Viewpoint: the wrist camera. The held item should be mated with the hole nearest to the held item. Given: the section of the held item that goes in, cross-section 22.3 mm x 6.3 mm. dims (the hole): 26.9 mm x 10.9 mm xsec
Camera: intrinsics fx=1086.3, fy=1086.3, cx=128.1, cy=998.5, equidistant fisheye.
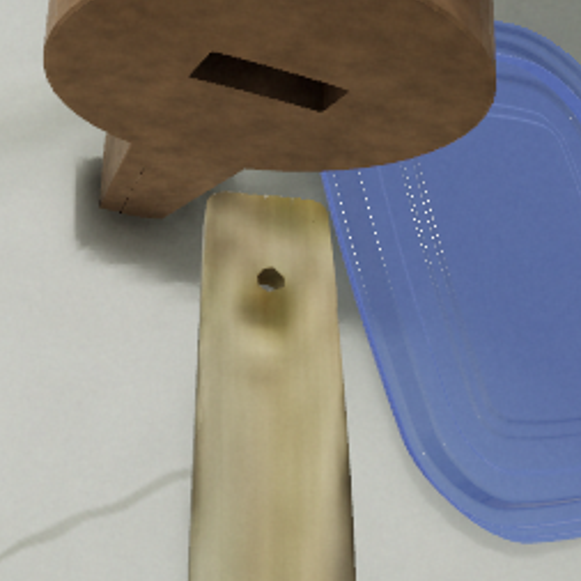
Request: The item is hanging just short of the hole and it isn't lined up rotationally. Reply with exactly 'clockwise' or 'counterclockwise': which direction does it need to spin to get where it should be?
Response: clockwise
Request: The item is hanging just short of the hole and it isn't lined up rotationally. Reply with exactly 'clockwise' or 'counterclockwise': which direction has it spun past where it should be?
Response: counterclockwise
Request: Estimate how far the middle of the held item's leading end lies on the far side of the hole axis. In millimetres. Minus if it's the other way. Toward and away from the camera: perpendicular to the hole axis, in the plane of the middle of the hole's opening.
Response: +5.0
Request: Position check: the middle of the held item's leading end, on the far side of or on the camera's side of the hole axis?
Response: Far side
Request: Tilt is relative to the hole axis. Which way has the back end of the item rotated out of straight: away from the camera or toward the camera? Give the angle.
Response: Toward the camera, 11°
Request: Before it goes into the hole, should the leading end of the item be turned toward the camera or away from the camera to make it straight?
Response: toward
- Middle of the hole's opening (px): [269, 82]
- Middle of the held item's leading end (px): [266, 202]
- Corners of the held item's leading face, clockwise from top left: [212, 186], [325, 200], [318, 219], [208, 205]
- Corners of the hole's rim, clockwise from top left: [211, 50], [350, 90], [321, 112], [187, 77]
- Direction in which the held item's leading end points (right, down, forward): [0.06, -0.99, -0.11]
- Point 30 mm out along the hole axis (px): [263, 219]
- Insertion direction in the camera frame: [0.06, -0.95, -0.30]
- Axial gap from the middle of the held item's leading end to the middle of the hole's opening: 24.1 mm
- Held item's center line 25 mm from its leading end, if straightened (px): [260, 324]
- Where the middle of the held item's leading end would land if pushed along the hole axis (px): [271, 95]
